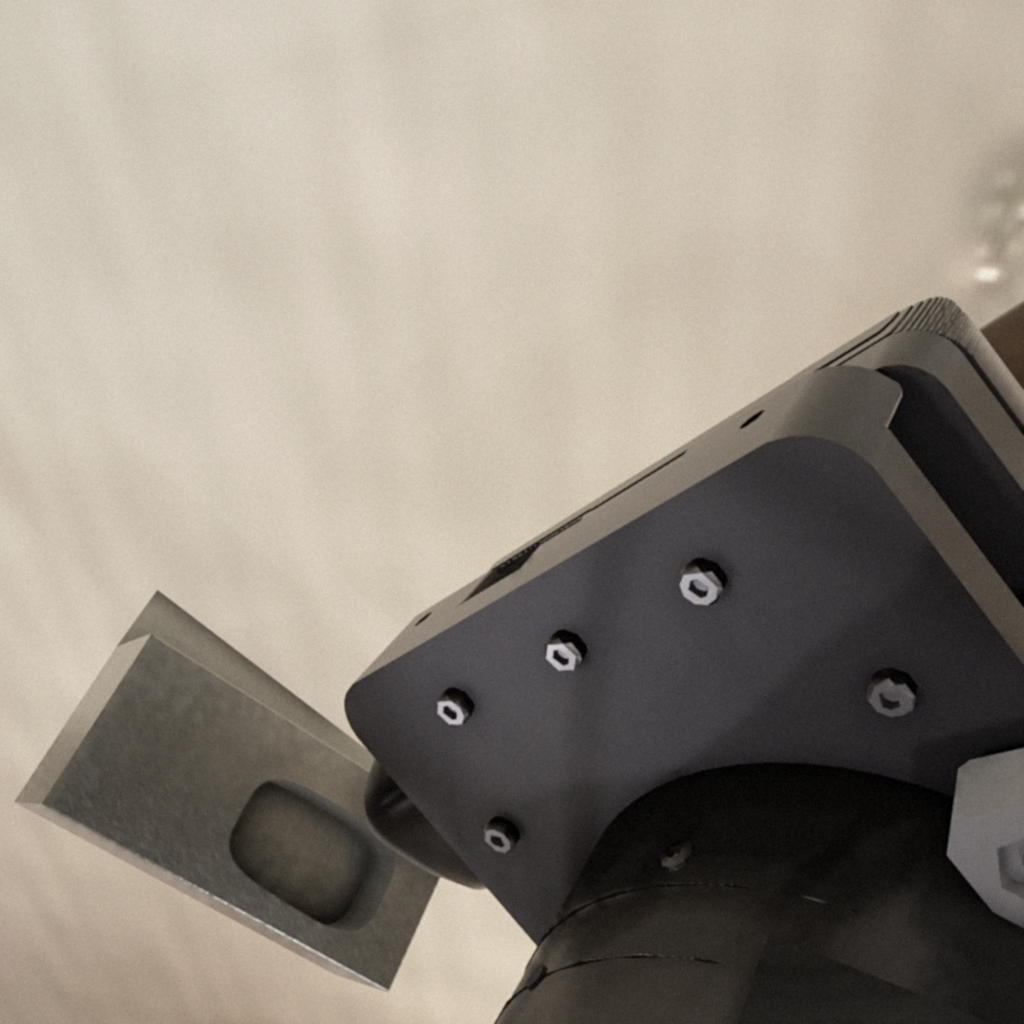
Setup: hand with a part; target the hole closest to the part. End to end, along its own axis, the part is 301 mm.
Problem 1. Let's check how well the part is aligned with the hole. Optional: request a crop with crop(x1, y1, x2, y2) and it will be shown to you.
crop(130, 514, 640, 1024)
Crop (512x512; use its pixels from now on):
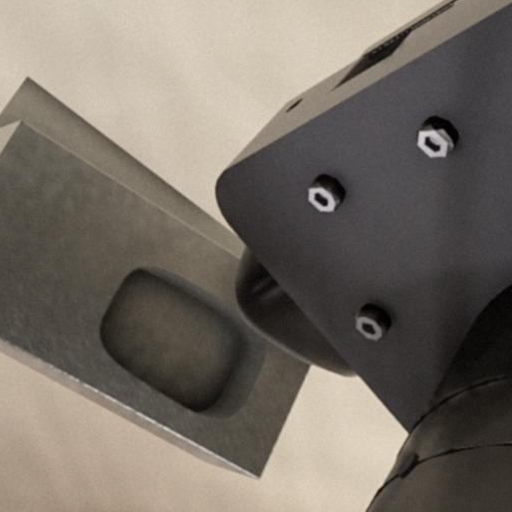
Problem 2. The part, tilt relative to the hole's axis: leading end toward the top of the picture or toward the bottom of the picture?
down
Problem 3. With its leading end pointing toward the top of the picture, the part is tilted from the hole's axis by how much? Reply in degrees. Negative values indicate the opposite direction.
-21.5
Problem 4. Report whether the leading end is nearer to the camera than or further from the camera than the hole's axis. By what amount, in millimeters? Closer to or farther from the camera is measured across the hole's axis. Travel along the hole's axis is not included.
further, 17.1 mm
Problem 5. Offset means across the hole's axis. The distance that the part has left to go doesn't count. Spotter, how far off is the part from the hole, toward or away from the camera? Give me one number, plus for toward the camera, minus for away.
-17.1 mm
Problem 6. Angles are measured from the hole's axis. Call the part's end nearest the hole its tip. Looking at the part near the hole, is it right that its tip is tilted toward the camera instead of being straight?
Yes
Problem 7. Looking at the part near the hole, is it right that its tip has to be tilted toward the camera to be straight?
No
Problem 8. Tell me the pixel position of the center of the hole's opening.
(185, 341)
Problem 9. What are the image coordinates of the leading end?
(282, 319)
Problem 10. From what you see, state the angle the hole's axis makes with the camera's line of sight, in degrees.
24.1°
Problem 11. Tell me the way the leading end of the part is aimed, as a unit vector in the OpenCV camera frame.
[-0.66, 0.50, 0.57]
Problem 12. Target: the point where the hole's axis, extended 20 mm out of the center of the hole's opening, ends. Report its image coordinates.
(223, 346)
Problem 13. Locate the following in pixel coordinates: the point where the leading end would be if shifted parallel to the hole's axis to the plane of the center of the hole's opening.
(255, 317)
